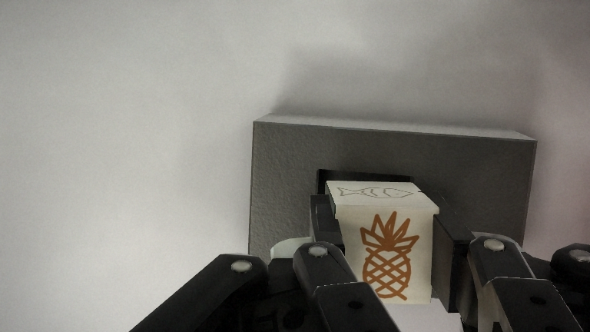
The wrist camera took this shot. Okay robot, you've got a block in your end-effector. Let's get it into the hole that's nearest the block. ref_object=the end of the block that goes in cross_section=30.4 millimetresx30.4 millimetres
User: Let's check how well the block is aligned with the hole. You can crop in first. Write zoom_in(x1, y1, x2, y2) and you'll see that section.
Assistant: zoom_in(280, 142, 470, 332)
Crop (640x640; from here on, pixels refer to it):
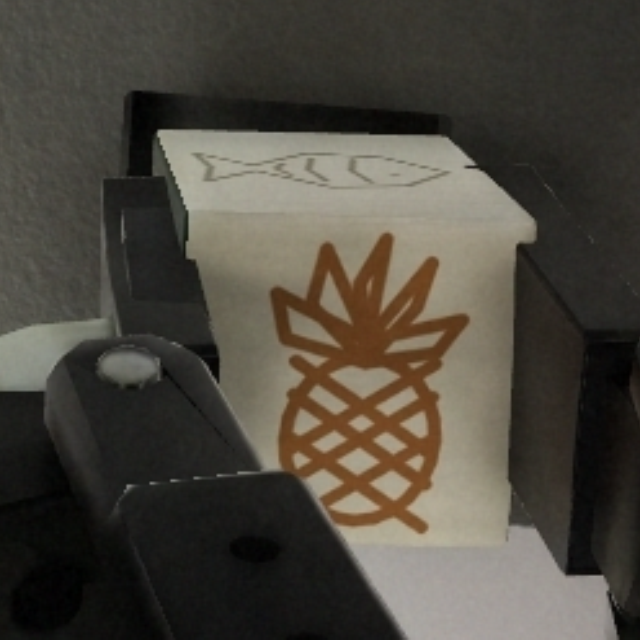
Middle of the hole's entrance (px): (274, 260)
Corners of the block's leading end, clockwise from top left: (152, 127), (449, 134), (427, 415), (140, 410)
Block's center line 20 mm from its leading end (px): (329, 340)
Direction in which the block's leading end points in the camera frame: [-0.04, -0.20, 0.98]
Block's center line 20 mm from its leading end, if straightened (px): (294, 336)
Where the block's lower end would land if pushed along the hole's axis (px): (291, 256)
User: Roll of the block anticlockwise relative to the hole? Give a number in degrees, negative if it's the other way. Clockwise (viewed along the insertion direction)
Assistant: 1.3
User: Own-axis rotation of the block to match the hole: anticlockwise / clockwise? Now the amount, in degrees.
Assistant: 1.3 deg clockwise
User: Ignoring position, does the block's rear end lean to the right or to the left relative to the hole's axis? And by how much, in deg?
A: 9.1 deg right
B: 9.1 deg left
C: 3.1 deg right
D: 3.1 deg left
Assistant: A
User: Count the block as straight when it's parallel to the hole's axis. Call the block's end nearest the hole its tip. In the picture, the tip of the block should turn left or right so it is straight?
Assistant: right
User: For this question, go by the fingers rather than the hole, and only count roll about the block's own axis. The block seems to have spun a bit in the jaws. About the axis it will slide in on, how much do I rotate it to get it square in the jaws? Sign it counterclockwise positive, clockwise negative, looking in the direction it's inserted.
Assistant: 1.9°
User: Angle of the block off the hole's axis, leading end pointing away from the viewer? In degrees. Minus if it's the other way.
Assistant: -1.5
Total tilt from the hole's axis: 9.2 deg
